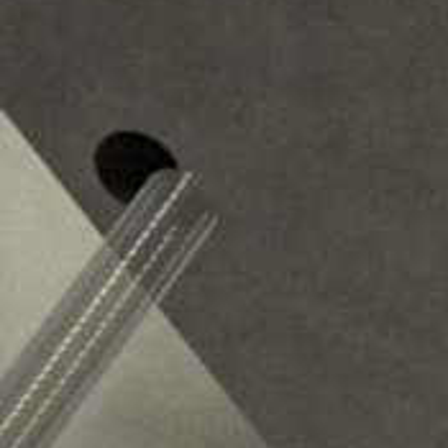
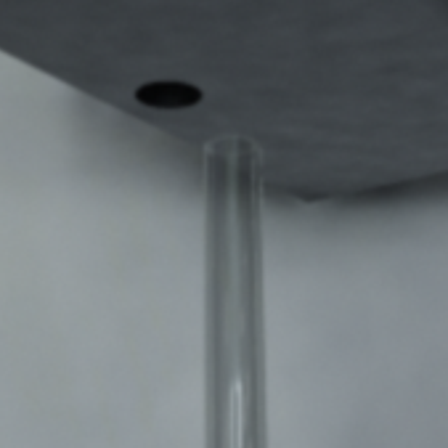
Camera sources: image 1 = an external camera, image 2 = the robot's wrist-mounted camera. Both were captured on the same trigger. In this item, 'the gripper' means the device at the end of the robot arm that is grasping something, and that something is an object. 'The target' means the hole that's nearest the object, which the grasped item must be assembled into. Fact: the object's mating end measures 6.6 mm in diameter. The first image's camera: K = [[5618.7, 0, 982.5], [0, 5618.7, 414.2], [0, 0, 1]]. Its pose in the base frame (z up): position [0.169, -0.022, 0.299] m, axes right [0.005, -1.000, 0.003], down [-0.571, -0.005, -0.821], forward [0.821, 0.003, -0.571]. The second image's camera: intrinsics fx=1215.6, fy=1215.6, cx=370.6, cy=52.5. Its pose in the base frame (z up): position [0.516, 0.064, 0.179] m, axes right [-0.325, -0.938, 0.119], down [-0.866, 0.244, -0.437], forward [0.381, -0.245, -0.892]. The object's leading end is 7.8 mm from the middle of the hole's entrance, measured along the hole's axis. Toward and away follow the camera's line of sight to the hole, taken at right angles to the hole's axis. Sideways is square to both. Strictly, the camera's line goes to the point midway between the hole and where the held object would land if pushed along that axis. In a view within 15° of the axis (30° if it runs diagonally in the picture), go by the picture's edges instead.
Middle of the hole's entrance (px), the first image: (138, 171)
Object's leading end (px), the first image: (181, 202)
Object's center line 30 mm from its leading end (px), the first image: (36, 399)
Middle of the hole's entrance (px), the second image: (168, 95)
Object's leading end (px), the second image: (232, 145)
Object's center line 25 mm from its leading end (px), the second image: (234, 359)
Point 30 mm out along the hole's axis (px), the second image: (162, 341)
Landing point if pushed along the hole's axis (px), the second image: (232, 85)
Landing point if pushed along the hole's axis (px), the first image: (217, 155)

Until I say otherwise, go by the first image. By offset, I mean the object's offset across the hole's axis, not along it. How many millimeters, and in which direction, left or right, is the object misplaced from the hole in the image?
4 mm, right

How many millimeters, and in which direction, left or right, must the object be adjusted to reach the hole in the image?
4 mm, left

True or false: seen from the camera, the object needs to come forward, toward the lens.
False

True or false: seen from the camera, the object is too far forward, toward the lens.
True
